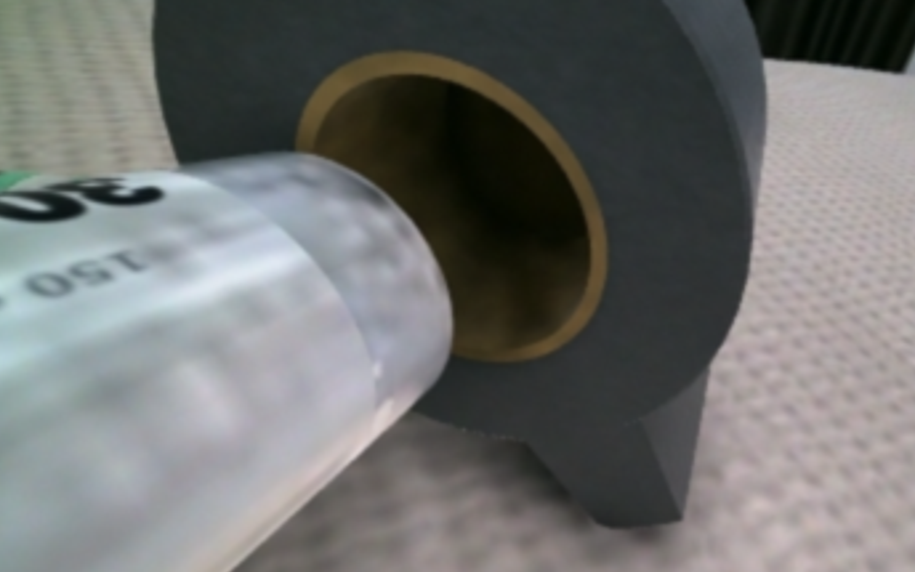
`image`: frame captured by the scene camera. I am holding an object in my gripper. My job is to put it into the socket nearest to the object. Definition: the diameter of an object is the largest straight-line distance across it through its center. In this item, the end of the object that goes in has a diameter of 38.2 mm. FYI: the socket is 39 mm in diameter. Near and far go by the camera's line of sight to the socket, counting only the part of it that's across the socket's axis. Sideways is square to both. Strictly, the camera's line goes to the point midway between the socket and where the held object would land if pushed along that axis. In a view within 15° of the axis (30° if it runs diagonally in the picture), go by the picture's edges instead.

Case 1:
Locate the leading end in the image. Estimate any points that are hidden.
[338, 289]
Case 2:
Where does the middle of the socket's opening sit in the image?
[451, 234]
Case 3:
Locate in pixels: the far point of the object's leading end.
[275, 347]
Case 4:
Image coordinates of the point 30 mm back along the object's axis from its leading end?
[124, 394]
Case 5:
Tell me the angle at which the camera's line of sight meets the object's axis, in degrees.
46.1 degrees
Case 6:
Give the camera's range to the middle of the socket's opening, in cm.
8.4 cm
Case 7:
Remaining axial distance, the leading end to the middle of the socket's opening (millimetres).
5.1 mm
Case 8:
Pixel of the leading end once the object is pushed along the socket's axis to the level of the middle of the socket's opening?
[359, 271]
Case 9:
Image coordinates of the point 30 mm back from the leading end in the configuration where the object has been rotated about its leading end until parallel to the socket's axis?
[163, 441]
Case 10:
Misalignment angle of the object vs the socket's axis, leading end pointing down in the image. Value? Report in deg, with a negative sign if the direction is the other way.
10.1
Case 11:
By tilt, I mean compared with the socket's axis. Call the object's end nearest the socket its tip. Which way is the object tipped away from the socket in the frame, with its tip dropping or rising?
dropping
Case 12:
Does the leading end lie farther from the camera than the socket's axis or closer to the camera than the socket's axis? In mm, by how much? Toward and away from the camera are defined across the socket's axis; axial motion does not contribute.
Farther, 17.6 mm
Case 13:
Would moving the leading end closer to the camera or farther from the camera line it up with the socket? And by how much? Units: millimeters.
Closer, 17.6 mm
